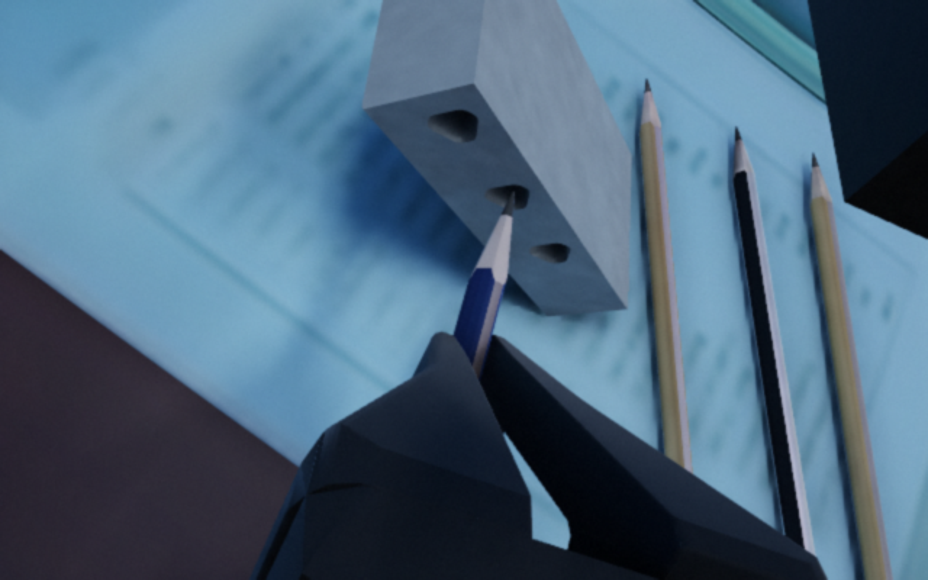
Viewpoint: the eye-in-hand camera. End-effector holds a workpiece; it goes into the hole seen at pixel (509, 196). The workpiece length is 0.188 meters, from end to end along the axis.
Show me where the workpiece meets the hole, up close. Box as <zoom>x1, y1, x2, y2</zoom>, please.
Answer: <zoom>380, 80, 650, 350</zoom>
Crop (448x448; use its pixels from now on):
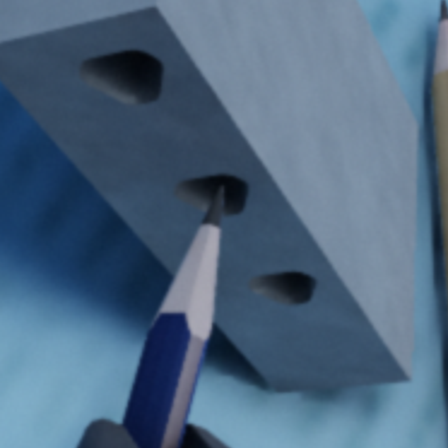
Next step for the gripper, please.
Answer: Tilt the workpiece's back end 8 deg to the right, pivoting on its leading end. Shift the workpiece 8.9 mm away from the viewer. Then slide it straight in.
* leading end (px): (221, 186)
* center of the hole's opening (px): (214, 194)
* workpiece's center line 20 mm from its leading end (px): (181, 337)
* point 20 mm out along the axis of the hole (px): (200, 340)
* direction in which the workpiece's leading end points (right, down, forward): [0.25, -0.88, 0.40]
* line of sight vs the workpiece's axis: 59 deg
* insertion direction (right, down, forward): [0.11, -0.90, 0.42]
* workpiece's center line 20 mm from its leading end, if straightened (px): (207, 340)
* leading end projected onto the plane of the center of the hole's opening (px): (224, 155)
